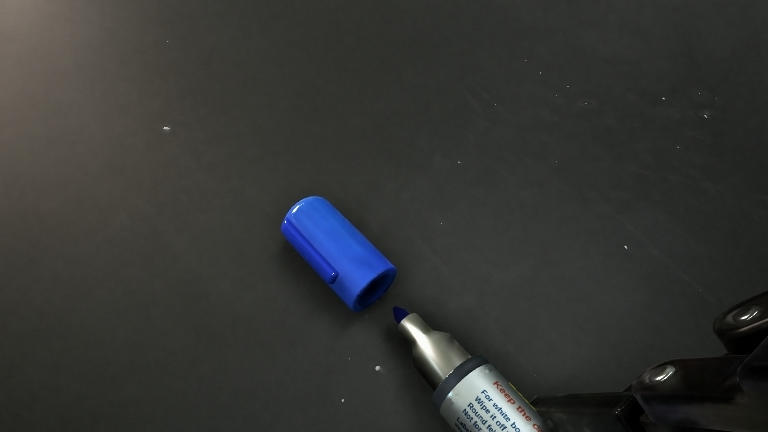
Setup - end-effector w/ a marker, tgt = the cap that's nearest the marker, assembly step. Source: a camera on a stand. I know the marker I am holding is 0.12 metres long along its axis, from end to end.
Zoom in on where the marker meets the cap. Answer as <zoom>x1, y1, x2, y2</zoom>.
<zoom>340, 260, 480, 400</zoom>
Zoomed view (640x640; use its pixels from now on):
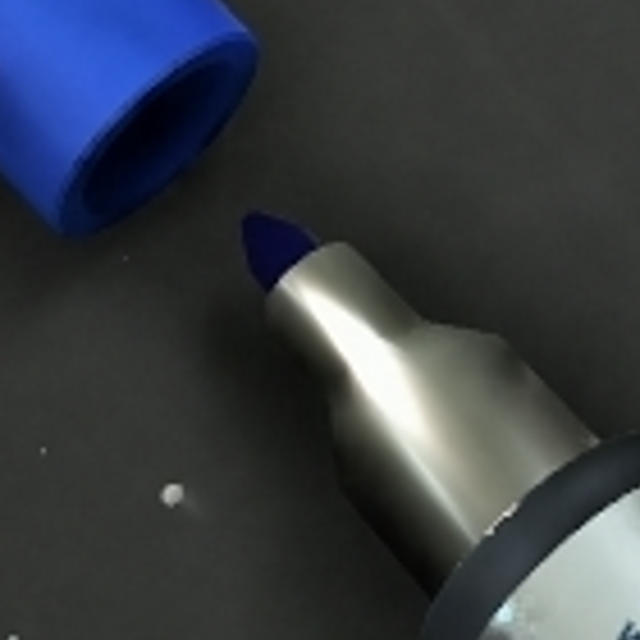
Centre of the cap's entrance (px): [161, 138]
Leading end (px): [246, 217]
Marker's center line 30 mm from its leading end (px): [571, 582]
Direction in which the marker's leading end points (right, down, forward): [-0.59, -0.57, 0.57]
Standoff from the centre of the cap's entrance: 7.0 mm
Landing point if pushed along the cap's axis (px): [173, 141]
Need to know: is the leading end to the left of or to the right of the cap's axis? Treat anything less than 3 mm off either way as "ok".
ok
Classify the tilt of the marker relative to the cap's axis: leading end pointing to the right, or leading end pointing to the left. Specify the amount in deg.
Right, 2°
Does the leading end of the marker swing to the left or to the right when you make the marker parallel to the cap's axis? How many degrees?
Left, 2°
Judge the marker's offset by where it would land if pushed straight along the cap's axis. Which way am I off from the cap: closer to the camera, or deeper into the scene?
Deeper into the scene.
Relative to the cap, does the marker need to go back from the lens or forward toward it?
Forward toward the lens, 2.2 mm.
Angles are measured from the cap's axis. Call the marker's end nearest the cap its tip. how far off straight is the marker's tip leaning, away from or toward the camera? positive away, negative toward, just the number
+11°
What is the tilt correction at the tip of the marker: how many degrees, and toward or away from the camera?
11° toward the camera
